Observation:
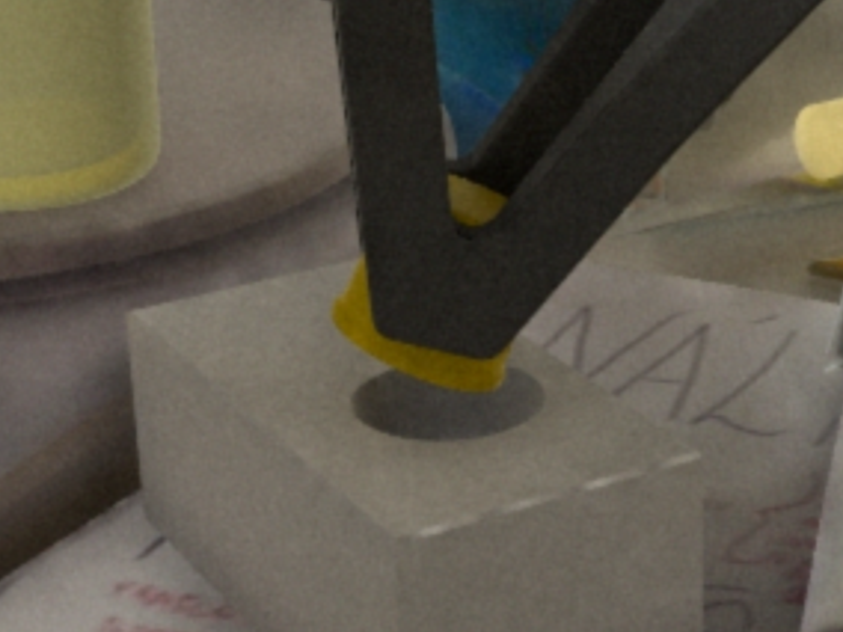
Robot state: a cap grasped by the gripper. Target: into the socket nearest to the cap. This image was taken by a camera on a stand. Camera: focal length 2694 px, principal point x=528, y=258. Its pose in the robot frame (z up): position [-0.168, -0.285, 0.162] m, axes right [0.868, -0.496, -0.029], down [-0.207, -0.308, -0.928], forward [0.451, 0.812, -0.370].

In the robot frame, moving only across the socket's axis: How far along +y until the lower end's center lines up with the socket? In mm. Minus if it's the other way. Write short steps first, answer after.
Move right ≈ 3.5 mm, along [0.89, -0.45, 0.00]
Move to the far side ≈ 0.8 mm, along [0.45, 0.89, 0.00]
y: 3.5 × -0.45 + 0.8 × 0.89 = -0.9 mm
Answer: -0.9
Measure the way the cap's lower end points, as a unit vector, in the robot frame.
[-0.41, 0.12, -0.90]
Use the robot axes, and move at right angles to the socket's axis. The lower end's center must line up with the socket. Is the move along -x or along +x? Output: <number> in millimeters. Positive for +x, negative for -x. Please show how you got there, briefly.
Move right ≈ 3.5 mm, along [0.89, -0.45, 0.00]
Move to the far side ≈ 0.8 mm, along [0.45, 0.89, 0.00]
x: 3.5 × 0.89 + 0.8 × 0.45 = 3.5 mm
Answer: 3.5
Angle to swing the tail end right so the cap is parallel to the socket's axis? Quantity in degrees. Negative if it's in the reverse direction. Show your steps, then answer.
Lower end at x=416, y=347
10 mm back along its center line: x=449, y=272
If it were straight, that would be at x=412, y=268
The difference has a component of 36.5 px right
At about 8.59 px/mm, that's 36.5 / 8.59 = 4.2 mm
Its tail end leans asin(4.2 / 10) = 25° that way, so its lower end points left
Answer: -25
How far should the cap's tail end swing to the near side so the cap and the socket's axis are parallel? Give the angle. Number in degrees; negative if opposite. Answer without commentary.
5
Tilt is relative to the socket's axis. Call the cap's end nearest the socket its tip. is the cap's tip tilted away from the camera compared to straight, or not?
no
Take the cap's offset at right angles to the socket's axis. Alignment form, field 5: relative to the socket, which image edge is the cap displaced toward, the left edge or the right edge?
Left edge
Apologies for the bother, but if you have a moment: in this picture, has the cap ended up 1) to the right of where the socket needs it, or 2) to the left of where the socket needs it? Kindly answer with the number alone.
2
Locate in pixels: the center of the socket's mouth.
x=448, y=398
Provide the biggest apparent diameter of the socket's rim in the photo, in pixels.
194
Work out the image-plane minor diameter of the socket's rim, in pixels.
81
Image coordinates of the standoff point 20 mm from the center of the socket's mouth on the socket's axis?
x=441, y=242
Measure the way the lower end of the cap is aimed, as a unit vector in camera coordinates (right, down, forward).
[-0.39, 0.88, 0.25]
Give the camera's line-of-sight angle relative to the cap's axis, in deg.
73
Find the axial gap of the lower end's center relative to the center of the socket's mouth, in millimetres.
7.2
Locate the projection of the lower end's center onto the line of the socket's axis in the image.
x=445, y=343
